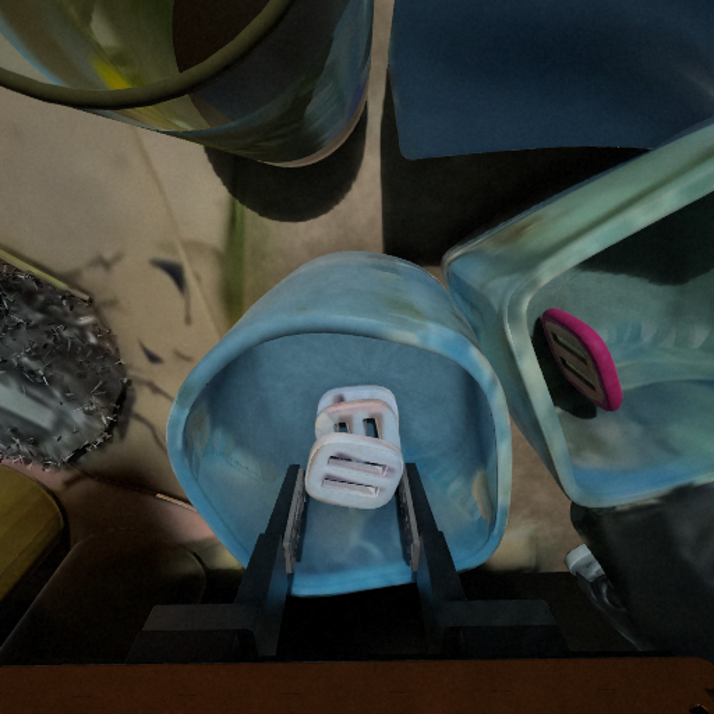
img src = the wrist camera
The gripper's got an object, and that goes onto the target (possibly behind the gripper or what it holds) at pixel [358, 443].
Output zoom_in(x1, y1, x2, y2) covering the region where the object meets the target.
zoom_in(270, 360, 440, 530)
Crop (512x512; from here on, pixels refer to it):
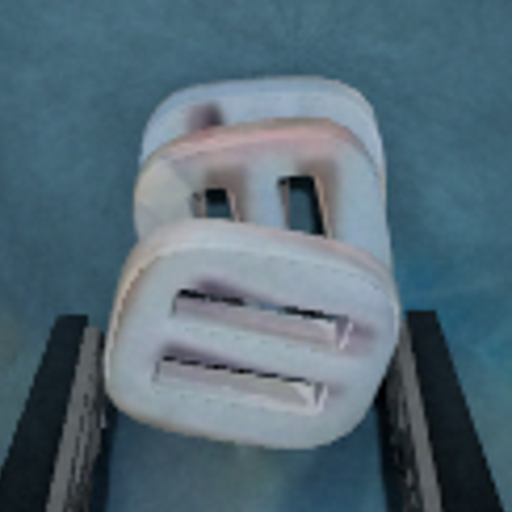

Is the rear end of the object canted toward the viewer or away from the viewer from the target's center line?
Away

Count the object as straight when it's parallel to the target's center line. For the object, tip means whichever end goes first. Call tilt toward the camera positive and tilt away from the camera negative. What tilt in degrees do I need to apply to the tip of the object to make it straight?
-5°

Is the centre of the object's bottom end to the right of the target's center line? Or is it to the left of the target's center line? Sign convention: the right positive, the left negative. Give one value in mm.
-2

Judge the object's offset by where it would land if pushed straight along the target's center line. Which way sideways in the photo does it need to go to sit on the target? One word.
right

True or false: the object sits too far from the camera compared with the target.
True

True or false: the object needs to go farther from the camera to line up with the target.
False

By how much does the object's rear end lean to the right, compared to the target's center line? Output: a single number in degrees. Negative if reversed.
0

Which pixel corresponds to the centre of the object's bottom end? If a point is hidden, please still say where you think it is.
(249, 323)

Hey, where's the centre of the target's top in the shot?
(263, 251)

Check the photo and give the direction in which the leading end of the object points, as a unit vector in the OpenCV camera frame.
[0.00, -0.49, 0.87]

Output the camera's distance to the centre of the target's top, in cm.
17.3 cm

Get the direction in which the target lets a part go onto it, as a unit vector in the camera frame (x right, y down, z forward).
[0.01, -0.41, 0.91]

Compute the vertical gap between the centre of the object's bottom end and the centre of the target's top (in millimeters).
13

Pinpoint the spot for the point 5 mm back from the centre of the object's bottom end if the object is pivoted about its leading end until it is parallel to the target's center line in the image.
(248, 347)

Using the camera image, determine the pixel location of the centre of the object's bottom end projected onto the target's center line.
(262, 308)

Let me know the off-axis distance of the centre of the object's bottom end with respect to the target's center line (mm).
3
